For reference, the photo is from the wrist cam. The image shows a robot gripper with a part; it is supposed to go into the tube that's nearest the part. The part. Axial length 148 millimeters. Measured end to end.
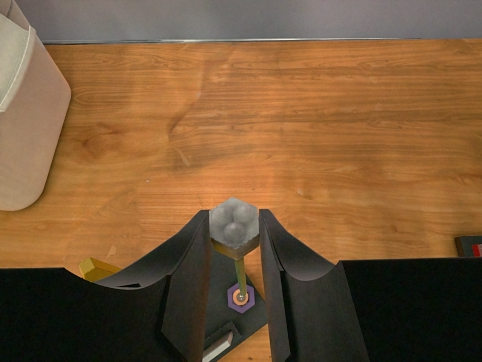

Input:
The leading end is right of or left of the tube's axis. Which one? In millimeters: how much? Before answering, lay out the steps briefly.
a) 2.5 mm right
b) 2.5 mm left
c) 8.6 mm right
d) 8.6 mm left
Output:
Leading end at (243, 293), tube at (240, 296)
Gap along the axis ≈ 24.0 mm
Pushed straight in, it lands at (243, 293)
Its miss has a component of 3.0 px right
Scale that way ≈ 1.21 px/mm
Offset = 3.0 / 1.21 = 2.5 mm
Answer: a
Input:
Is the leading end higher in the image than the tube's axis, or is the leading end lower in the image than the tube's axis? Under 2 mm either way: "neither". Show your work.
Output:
Leading end at (243, 293), tube at (240, 296)
Gap along the axis ≈ 24.0 mm
Pushed straight in, it lands at (243, 293)
Its miss has a component of 3.3 px up in the image
Scale that way ≈ 1.28 px/mm
Offset = 3.3 / 1.28 = 2.6 mm
Answer: Higher
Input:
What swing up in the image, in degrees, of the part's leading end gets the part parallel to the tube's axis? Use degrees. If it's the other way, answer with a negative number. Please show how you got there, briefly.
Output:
Leading end at (243, 293)
50 mm back along its center line: (241, 277)
If it were straight, that would be at (243, 291)
The difference has a component of 14.3 px up in the image
At about 1.69 px/mm, that's 14.3 / 1.69 = 8.5 mm
Its rear end leans asin(8.5 / 50) = 10° that way, so its leading end points down in the image
Answer: 10
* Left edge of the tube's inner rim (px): (234, 296)
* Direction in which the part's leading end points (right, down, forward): [0.03, 0.49, 0.87]
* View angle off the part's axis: 11°
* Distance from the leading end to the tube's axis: 3.6 mm
